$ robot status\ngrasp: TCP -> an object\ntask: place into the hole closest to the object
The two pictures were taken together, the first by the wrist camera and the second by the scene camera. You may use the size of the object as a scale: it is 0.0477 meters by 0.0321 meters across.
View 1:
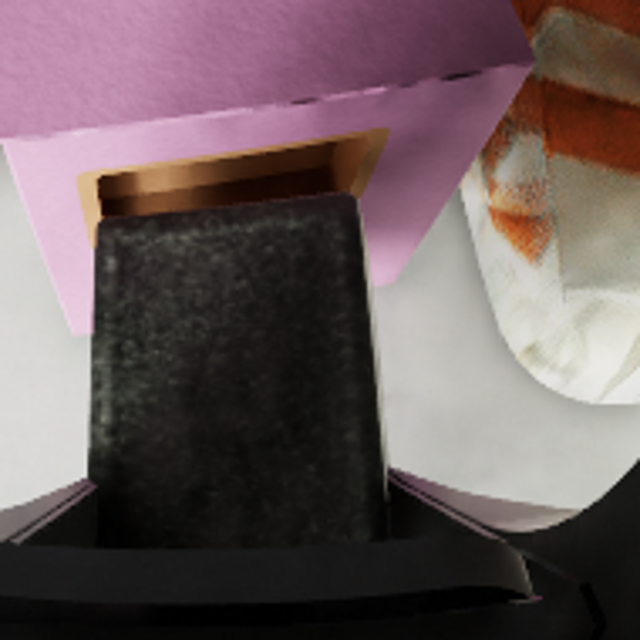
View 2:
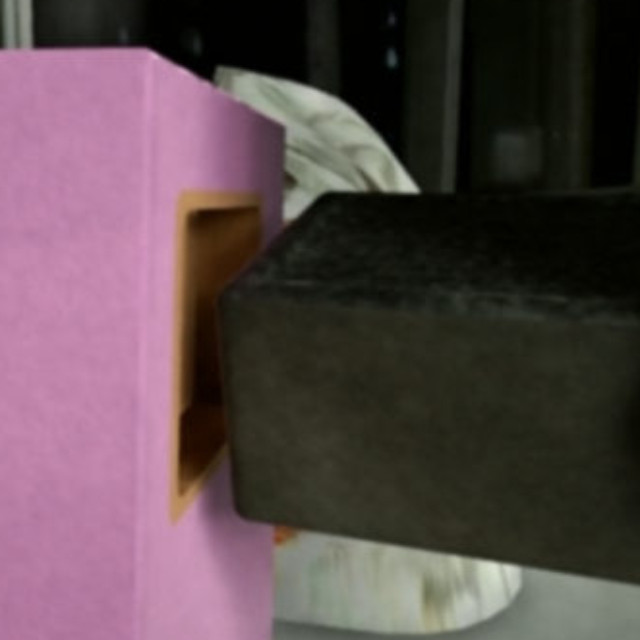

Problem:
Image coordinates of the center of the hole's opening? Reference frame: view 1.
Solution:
x=231, y=196
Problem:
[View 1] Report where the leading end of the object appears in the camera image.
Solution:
x=238, y=233
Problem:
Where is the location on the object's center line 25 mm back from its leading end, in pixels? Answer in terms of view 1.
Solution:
x=243, y=359
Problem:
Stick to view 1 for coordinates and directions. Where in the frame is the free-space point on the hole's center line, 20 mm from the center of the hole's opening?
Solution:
x=252, y=291
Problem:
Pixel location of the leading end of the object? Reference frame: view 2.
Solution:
x=278, y=335
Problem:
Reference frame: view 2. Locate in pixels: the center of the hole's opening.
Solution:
x=226, y=327
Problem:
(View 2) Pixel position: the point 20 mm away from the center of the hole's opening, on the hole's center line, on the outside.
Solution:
x=364, y=335
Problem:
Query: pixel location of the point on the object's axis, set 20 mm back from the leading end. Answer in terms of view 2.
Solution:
x=419, y=346
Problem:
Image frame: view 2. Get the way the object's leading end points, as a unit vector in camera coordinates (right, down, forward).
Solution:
[-0.93, -0.04, 0.37]
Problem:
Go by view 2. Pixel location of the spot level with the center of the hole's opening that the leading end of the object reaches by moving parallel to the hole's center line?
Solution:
x=226, y=332
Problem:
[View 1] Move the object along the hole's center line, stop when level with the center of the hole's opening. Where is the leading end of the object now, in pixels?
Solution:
x=231, y=197
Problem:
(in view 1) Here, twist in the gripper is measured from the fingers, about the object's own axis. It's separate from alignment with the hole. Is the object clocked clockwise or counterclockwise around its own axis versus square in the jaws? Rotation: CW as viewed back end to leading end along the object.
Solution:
Counterclockwise
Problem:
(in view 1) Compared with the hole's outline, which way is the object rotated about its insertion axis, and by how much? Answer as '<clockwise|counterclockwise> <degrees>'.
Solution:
counterclockwise 15
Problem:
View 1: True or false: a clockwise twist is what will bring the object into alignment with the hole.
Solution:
True
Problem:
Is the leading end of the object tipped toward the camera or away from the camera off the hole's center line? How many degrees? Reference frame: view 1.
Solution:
2 degrees away
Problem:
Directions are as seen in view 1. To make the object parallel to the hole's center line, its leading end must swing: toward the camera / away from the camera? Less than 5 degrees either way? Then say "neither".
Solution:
neither
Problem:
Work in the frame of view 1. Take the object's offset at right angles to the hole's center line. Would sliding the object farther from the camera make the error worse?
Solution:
Yes
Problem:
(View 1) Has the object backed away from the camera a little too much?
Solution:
Yes
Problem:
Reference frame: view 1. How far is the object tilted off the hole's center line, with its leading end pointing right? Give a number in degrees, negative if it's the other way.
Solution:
9
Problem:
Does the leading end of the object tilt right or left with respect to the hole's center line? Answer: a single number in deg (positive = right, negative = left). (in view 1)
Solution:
9
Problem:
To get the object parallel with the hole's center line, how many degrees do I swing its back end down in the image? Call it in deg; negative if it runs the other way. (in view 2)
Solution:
-1
